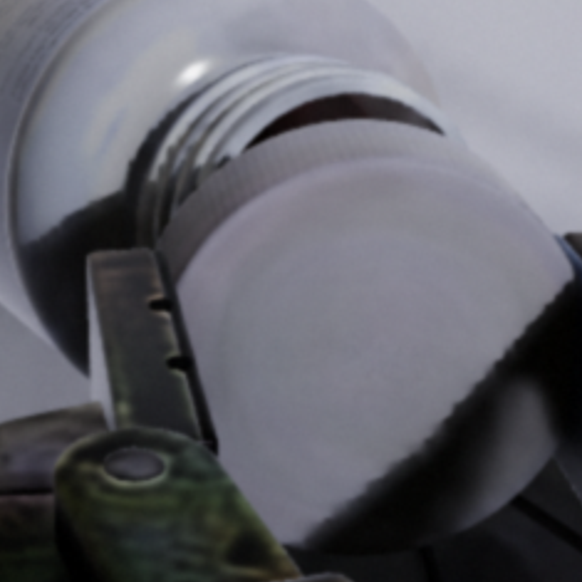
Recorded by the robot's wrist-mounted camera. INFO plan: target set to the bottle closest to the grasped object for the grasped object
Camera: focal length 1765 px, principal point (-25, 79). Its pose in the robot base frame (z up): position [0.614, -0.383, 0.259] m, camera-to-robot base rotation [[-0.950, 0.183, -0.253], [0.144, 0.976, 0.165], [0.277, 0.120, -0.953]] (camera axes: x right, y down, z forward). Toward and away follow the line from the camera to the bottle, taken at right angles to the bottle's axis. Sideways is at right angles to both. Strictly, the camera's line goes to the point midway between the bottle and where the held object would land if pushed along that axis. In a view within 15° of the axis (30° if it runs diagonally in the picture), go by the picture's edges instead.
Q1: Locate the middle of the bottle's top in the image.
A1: (345, 241)
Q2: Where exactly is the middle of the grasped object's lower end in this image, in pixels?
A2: (345, 316)
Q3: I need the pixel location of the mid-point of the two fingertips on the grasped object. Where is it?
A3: (348, 335)
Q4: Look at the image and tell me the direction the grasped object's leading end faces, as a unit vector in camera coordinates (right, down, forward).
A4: [-0.02, -0.29, 0.96]
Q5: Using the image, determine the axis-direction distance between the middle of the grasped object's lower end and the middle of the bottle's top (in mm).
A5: 13
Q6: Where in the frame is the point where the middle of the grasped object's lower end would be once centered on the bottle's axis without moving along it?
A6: (410, 269)
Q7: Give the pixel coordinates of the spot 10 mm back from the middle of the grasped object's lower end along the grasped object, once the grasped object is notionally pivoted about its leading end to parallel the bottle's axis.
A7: (398, 343)
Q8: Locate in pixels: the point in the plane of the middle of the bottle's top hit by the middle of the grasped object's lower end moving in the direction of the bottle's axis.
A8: (284, 284)
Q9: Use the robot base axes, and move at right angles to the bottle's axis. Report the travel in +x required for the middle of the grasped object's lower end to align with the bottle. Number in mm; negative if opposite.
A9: -7
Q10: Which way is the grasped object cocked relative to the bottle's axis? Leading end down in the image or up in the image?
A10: Up
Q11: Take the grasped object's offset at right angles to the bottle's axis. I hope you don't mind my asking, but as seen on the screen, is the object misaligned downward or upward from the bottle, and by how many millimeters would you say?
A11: Downward, 7 mm
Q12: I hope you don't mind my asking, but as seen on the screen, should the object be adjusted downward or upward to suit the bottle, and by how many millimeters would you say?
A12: Upward, 7 mm
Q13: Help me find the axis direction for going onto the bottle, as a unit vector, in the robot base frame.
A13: [0.00, 0.00, -1.00]
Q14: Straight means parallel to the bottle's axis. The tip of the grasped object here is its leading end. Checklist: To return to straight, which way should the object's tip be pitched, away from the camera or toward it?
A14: The tip should be pitched 9° toward the camera.
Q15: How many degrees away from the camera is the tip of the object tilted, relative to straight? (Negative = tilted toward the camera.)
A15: 9°
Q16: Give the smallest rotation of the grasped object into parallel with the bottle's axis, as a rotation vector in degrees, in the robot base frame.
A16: [7, -16, 0]
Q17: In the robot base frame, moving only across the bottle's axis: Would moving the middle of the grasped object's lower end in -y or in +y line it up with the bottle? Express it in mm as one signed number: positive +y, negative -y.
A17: -3
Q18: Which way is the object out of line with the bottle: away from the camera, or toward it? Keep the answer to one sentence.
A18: It is out of line toward the camera.
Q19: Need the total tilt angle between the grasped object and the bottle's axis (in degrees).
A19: 18
